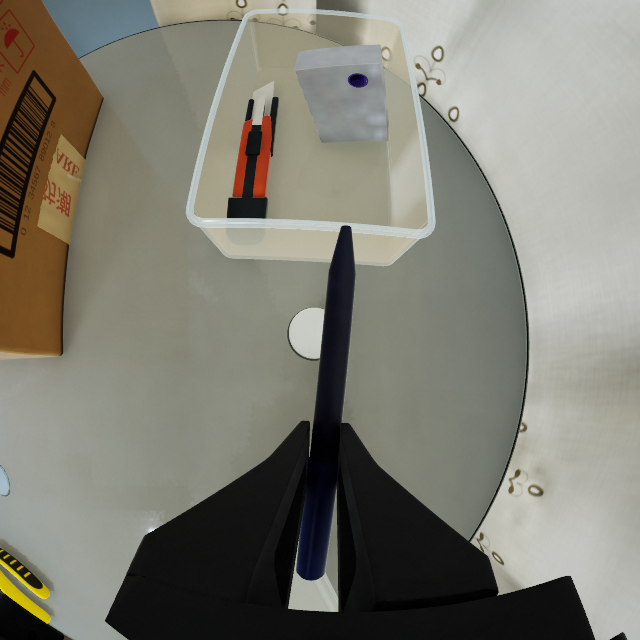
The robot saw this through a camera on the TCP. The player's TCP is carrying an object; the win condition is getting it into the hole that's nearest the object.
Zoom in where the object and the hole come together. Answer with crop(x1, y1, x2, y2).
crop(170, 0, 550, 380)
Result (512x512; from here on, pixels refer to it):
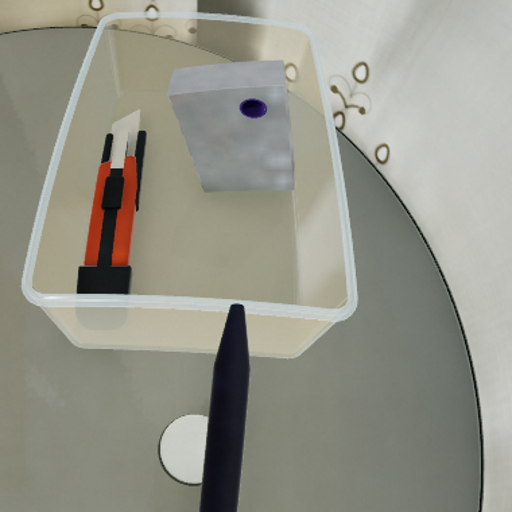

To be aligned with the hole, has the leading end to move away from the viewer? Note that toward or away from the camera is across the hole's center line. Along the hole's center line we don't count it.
yes

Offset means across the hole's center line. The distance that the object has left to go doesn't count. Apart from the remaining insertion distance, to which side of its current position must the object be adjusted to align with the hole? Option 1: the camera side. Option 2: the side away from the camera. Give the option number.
2

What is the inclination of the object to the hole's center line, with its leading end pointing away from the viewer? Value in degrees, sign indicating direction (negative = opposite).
-1

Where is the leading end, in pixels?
(237,303)

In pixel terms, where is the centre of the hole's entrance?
(253,108)

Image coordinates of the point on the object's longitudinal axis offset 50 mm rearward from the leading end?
(220,486)

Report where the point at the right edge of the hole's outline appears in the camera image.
(264,109)

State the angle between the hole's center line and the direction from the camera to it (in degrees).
40°

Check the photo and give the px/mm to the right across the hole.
2.7

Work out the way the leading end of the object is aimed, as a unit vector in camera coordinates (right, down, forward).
[0.10, -0.99, 0.12]

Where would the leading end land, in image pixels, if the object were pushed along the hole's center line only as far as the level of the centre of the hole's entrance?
(253,100)

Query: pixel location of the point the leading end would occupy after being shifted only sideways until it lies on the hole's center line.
(237,309)

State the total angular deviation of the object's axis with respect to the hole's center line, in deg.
1°
